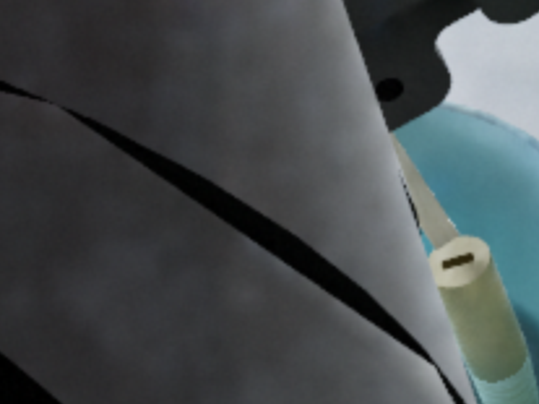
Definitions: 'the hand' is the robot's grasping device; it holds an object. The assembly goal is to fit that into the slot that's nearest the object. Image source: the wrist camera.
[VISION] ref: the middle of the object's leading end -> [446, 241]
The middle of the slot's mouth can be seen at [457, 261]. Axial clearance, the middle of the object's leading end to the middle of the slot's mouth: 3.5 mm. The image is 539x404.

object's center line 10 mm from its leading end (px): [419, 199]
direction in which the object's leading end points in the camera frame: [0.46, 0.76, 0.46]
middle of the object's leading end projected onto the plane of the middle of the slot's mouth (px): [452, 254]
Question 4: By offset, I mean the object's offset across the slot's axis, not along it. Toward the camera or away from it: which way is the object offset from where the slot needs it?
Away
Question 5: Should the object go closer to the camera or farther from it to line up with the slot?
Closer
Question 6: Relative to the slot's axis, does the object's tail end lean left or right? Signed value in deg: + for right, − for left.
-9
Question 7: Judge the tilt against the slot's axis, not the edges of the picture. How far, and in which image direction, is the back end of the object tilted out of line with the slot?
9° to the left
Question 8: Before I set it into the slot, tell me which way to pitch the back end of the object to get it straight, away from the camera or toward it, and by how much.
Toward the camera by 11°
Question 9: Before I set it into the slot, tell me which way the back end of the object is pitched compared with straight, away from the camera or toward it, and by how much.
Away from the camera by 11°
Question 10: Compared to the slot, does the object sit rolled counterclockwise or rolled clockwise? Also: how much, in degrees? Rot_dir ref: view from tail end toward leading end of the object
Can't tell exactly from this view: probably between 11 degrees clockwise and 20 degrees counterclockwise. A closer look or another angle would help.
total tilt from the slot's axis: 15 degrees
